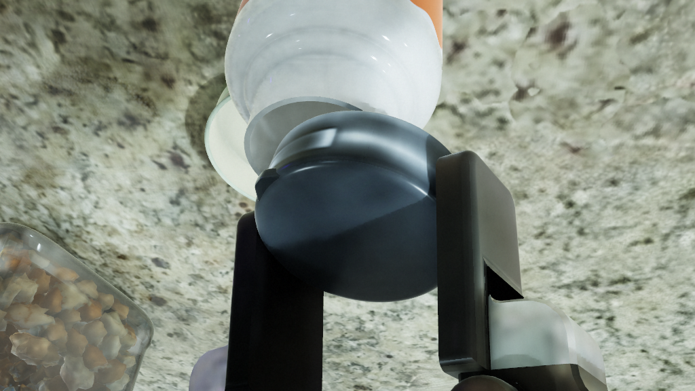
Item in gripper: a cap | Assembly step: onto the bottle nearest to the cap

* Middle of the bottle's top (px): [319, 154]
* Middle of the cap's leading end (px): [369, 189]
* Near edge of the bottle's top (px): [324, 96]
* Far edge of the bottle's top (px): [314, 203]
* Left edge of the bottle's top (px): [243, 144]
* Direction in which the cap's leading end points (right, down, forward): [0.22, -0.70, 0.68]
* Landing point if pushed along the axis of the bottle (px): [371, 163]
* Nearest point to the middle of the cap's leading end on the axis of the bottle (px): [314, 180]

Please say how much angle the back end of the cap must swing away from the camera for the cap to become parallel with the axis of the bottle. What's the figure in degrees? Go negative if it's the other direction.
+3

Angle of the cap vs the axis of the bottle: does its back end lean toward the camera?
Yes

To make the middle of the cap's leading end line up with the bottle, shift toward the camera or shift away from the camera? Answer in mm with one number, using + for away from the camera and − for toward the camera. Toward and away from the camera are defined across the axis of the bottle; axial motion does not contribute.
-0.3
